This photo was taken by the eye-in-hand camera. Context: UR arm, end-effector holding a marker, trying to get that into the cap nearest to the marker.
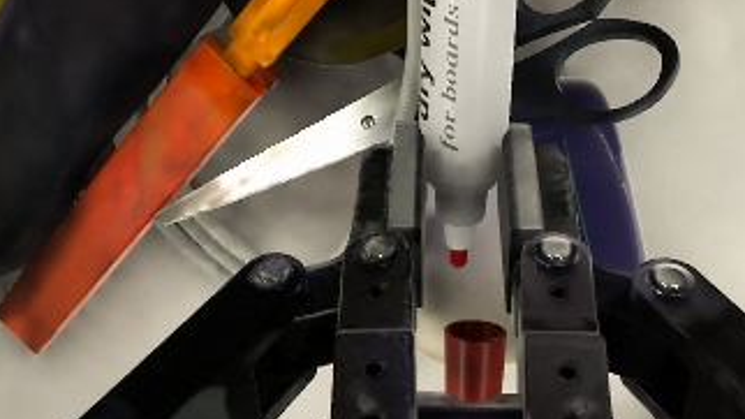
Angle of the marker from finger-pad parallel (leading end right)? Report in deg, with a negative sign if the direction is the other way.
-2

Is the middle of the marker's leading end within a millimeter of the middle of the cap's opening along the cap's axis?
No

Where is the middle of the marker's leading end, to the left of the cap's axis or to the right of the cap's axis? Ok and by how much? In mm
Left, 4.7 mm

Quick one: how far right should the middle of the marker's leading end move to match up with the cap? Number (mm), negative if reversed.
+4.7
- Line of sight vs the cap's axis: 70 degrees
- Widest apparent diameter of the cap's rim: 53 px
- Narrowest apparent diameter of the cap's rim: 18 px
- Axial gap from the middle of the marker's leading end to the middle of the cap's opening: 16.5 mm
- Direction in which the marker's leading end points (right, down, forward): [0.00, 0.90, 0.43]
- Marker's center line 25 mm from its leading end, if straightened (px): (461, 158)
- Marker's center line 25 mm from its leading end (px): (462, 171)

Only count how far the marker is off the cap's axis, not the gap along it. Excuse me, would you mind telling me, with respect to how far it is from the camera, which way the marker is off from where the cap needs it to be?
Too near the camera

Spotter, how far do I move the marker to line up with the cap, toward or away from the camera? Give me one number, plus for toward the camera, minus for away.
-3.9 mm
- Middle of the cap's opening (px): (475, 330)
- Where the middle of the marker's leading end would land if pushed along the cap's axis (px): (455, 334)
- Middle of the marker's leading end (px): (458, 265)

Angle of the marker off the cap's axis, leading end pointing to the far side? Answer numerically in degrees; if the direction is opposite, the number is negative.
+19

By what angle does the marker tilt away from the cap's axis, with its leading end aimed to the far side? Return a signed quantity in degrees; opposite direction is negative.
+19
